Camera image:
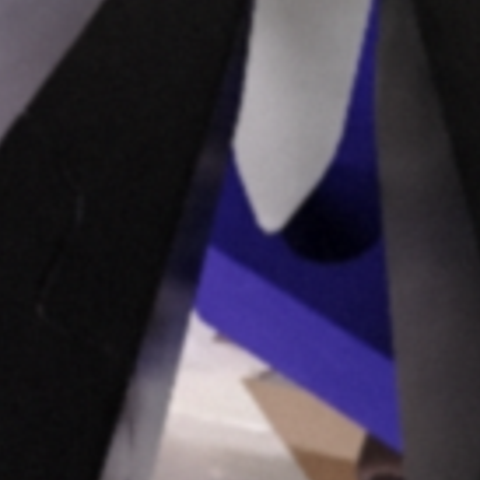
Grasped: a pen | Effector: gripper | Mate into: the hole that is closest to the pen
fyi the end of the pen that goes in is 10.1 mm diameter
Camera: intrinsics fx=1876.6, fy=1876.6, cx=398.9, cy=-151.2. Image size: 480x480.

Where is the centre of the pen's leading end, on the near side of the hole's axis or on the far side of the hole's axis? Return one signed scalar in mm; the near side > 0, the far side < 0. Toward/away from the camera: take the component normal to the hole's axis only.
4.8

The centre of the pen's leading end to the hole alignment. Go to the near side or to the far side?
Far side

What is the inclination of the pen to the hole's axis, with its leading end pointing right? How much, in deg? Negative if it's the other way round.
-13

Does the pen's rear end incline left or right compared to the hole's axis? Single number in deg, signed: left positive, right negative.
-13

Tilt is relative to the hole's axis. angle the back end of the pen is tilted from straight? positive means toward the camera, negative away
+5°

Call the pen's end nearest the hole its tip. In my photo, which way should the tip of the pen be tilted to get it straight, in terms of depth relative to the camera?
Toward the camera
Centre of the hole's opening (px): [333, 212]
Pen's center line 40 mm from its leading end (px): [304, 16]
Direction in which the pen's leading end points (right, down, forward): [-0.13, 0.62, 0.78]
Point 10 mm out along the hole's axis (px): [319, 164]
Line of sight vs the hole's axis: 30°
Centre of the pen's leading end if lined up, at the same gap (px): [322, 173]
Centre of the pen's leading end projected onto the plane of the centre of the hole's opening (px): [281, 271]
